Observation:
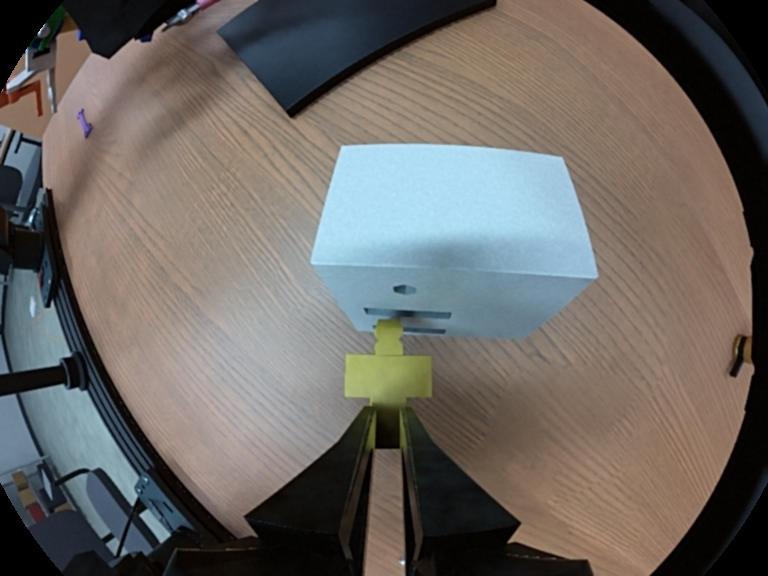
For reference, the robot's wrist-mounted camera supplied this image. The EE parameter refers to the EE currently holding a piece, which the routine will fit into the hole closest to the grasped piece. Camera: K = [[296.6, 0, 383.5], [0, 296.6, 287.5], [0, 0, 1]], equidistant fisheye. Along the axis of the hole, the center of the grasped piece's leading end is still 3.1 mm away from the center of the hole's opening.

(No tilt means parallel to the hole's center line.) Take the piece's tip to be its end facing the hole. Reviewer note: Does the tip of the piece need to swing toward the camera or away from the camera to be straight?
The tip needs to swing 3° away from the camera.
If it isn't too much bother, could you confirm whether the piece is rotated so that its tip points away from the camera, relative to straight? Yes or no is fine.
No
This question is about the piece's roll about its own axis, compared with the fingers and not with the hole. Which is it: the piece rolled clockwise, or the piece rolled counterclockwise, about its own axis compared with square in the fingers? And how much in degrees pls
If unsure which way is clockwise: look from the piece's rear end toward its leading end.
7° clockwise
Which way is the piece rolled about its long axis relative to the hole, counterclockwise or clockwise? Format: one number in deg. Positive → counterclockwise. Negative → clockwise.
-12
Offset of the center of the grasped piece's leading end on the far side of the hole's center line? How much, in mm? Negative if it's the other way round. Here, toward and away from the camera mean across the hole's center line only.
-0.2
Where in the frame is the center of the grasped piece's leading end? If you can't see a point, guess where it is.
(388,319)
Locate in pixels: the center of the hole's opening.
(407,313)
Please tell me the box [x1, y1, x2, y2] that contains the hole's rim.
[362, 307, 451, 319]
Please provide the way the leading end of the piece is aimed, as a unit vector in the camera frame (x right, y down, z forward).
[0.01, -0.94, 0.34]
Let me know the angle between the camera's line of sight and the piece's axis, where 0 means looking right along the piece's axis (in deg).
76
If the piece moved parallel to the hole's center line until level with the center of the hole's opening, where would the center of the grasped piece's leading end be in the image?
(389,311)
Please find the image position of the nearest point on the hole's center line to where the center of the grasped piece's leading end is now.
(406,321)
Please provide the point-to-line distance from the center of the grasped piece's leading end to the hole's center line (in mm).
6.7
